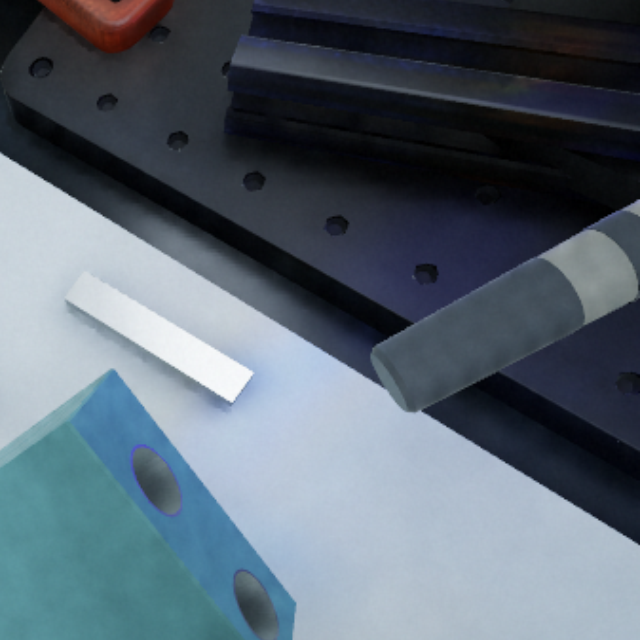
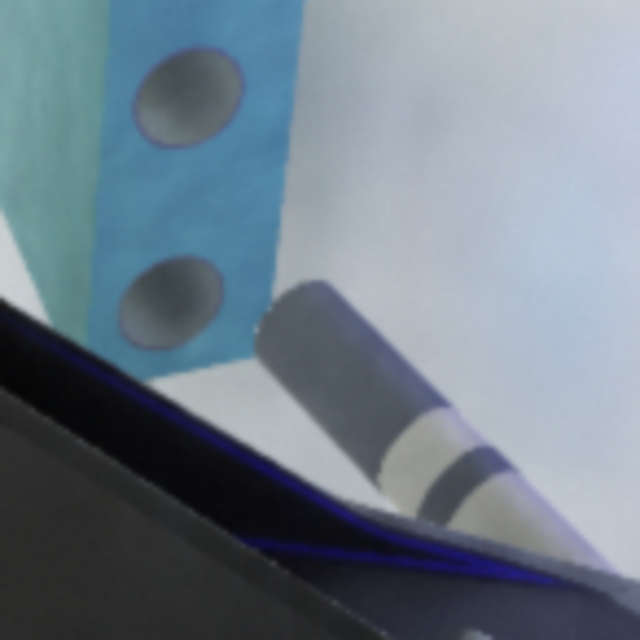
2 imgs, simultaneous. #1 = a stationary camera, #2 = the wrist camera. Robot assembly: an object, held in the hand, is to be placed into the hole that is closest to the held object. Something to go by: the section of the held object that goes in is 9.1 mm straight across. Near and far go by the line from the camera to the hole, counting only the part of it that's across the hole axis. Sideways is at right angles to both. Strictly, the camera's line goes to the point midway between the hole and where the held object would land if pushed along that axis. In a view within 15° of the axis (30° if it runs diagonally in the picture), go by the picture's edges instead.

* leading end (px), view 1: (388, 383)
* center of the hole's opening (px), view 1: (157, 480)
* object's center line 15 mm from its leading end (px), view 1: (524, 310)
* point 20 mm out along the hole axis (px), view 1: (277, 411)
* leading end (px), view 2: (291, 318)
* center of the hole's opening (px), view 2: (189, 98)
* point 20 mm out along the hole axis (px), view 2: (258, 206)
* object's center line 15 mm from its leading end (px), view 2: (396, 428)
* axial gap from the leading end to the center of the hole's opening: 32.7 mm
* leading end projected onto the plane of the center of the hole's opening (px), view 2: (173, 126)
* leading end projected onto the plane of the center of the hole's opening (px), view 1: (167, 501)

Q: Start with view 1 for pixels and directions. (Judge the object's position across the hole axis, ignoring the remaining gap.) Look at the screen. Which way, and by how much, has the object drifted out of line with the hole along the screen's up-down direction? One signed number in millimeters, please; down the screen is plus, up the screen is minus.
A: +3.5 mm

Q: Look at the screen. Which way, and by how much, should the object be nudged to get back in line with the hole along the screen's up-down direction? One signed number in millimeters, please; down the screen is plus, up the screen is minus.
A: -3.5 mm

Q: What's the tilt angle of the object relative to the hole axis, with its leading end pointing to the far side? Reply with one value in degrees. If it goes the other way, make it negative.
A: -16

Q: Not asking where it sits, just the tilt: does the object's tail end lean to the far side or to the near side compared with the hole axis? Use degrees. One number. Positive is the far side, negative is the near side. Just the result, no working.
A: 16
